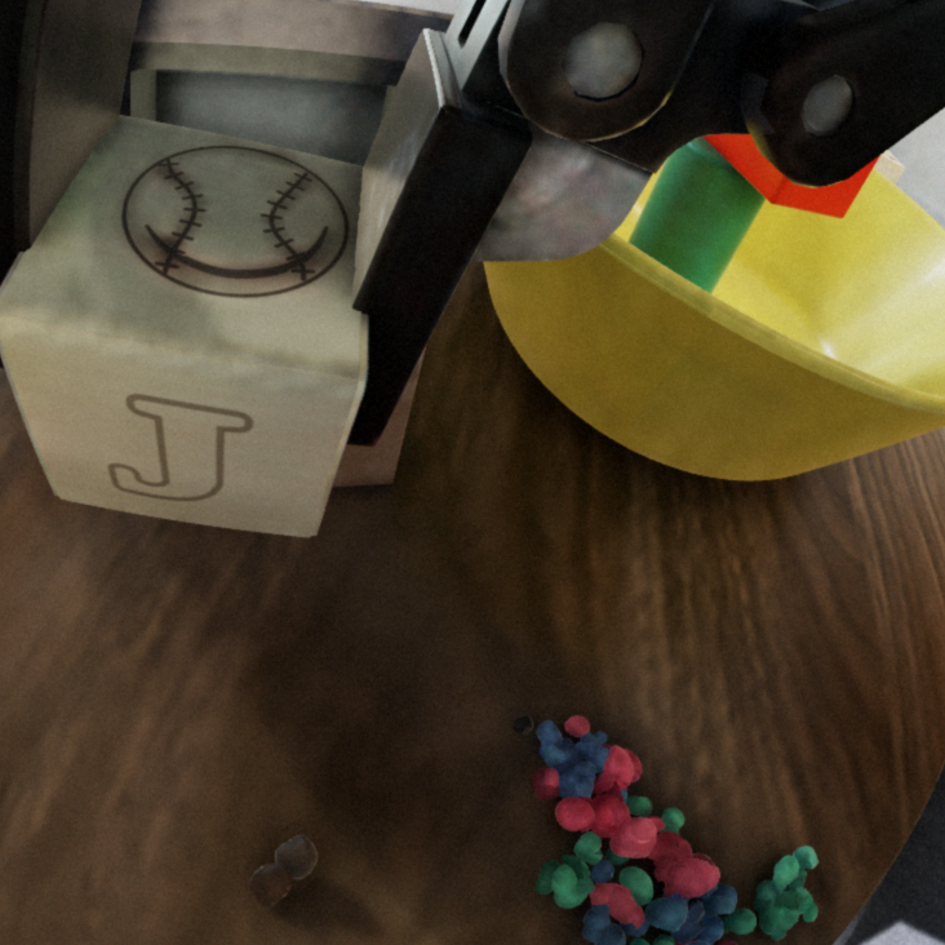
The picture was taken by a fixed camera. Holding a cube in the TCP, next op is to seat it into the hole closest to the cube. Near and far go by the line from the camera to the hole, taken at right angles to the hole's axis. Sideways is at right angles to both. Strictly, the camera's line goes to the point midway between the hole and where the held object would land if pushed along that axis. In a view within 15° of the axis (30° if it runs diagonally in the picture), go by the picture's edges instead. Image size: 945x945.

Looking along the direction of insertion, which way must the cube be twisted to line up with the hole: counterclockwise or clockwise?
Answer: counterclockwise
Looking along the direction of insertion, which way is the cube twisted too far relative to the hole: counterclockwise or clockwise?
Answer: clockwise
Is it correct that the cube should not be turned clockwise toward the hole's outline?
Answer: Yes
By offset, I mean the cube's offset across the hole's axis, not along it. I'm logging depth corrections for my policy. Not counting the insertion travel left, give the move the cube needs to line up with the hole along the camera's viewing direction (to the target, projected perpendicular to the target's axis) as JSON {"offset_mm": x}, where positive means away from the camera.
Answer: {"offset_mm": -3.2}
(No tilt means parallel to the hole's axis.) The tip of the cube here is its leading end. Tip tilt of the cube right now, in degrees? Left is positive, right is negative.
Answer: -7°
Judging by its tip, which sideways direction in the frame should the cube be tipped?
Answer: Left
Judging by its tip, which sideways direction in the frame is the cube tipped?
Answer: Right
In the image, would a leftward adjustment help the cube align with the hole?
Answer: No
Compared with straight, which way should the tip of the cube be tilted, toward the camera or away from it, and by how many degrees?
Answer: Away from the camera, 4°
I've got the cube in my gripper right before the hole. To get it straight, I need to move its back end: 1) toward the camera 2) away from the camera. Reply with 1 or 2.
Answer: 1
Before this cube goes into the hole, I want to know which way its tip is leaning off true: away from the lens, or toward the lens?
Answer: Toward the lens
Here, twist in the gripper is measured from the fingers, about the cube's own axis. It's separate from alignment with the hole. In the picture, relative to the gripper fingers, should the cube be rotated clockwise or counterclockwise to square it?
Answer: It should be rotated clockwise.
